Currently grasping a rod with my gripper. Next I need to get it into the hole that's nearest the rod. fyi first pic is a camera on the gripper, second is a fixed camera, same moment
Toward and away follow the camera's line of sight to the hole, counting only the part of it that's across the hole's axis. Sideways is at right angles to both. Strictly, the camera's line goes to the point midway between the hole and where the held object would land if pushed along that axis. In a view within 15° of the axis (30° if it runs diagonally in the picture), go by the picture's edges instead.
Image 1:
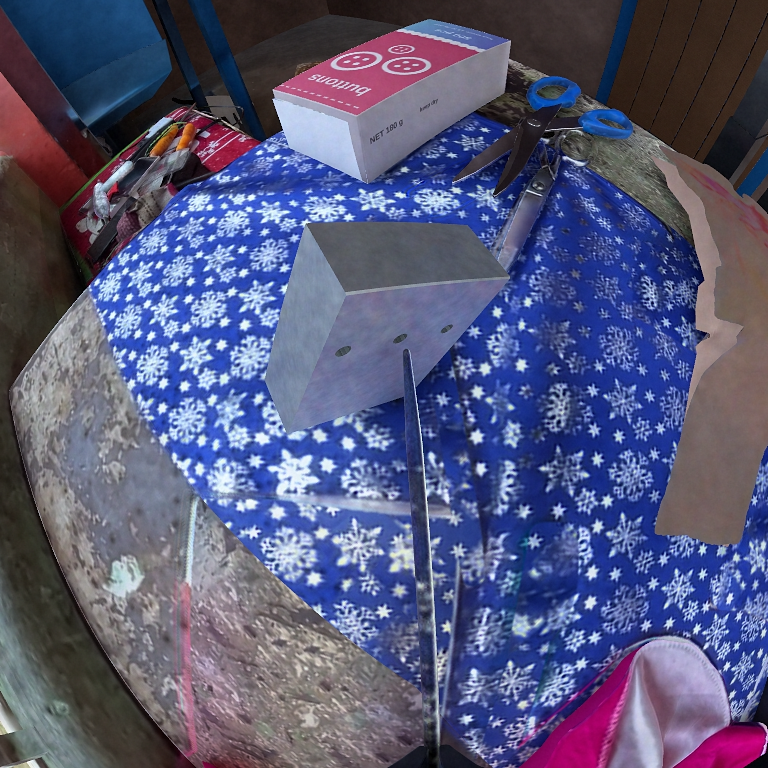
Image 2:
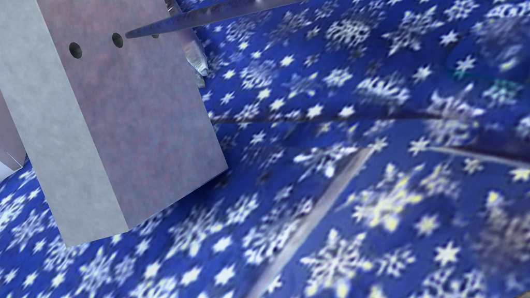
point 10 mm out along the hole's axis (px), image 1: [415, 364]
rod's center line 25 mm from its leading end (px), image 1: [412, 423]
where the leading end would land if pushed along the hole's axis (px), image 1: [400, 338]
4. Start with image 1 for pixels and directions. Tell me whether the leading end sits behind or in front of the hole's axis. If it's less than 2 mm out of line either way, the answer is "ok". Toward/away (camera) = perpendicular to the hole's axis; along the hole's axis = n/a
ok
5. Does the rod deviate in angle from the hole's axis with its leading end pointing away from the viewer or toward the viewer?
away
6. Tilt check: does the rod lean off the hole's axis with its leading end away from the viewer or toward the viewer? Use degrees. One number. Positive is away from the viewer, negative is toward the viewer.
10
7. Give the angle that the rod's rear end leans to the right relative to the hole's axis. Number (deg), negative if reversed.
-22
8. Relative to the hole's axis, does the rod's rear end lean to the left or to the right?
left
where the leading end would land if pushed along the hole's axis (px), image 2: [117, 39]
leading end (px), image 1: [406, 348]
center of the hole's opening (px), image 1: [400, 338]
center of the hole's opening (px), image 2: [117, 40]
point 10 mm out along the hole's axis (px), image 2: [141, 30]
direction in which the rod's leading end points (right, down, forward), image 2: [-0.63, 0.01, 0.77]
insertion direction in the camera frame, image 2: [-0.83, 0.25, 0.49]
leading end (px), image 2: [126, 35]
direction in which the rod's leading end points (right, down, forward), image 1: [-0.05, -0.91, 0.41]
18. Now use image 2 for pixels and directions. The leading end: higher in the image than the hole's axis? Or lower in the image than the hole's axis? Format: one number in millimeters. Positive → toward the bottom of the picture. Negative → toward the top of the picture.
0
